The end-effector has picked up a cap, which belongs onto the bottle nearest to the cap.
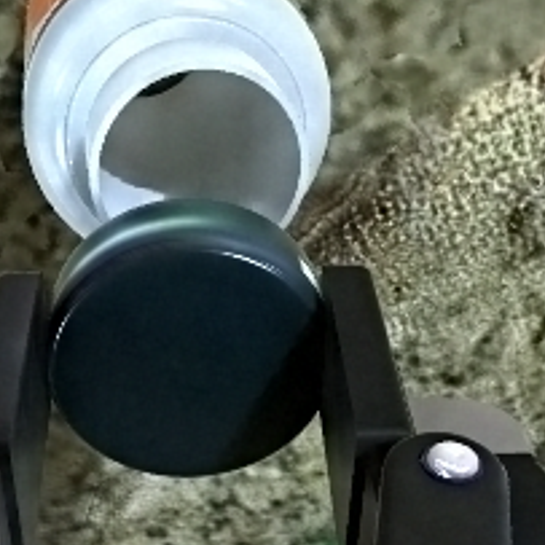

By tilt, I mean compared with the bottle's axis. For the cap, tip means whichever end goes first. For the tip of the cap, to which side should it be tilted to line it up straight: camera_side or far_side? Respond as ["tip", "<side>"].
["tip", "far_side"]
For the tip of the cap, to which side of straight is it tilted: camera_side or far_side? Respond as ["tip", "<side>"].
["tip", "camera_side"]
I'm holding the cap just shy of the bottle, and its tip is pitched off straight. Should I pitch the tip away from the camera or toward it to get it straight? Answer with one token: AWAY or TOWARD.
AWAY
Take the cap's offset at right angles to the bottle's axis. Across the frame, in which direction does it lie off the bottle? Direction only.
left
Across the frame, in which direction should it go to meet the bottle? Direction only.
right
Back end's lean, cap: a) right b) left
b
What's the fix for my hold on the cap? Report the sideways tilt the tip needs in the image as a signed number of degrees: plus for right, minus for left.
-7°
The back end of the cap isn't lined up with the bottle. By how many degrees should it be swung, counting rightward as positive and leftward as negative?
+7°
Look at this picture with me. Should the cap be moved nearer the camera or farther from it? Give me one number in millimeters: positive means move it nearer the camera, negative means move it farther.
+19.1 mm
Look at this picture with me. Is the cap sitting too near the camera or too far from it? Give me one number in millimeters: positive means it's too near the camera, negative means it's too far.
-19.1 mm
